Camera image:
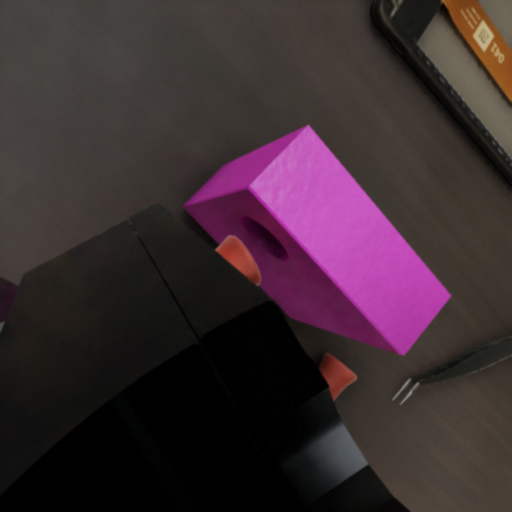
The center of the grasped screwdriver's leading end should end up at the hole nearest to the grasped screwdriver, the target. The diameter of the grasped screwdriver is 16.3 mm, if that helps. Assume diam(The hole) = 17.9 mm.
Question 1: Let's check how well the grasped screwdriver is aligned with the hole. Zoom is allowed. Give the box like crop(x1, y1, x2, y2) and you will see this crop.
crop(200, 190, 300, 290)
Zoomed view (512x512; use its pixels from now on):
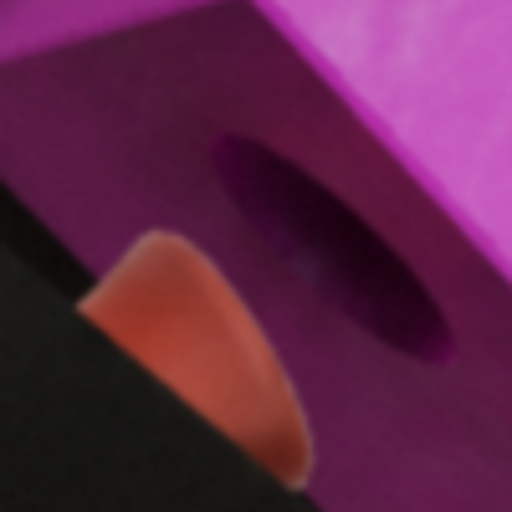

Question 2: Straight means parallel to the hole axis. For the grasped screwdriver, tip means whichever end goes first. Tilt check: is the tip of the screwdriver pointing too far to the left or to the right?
right

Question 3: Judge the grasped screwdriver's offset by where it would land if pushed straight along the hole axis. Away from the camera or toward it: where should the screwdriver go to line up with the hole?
Toward it

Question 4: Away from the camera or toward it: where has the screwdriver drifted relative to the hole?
Away from it

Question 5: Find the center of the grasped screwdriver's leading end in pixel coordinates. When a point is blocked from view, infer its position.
x=236, y=353

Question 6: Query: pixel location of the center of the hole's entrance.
x=330, y=250

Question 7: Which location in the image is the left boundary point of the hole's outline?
x=209, y=138

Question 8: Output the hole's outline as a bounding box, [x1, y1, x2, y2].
[208, 131, 455, 364]

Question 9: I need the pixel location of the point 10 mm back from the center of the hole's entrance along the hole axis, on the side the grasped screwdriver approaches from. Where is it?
x=208, y=381

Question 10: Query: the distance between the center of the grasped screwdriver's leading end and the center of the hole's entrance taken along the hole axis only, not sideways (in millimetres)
7.1

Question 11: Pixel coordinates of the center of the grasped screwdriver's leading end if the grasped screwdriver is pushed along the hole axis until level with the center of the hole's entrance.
x=320, y=263

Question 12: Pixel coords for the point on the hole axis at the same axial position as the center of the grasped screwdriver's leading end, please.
x=244, y=342

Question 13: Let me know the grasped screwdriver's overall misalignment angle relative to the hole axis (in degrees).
16

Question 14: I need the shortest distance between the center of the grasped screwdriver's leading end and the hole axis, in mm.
3.5
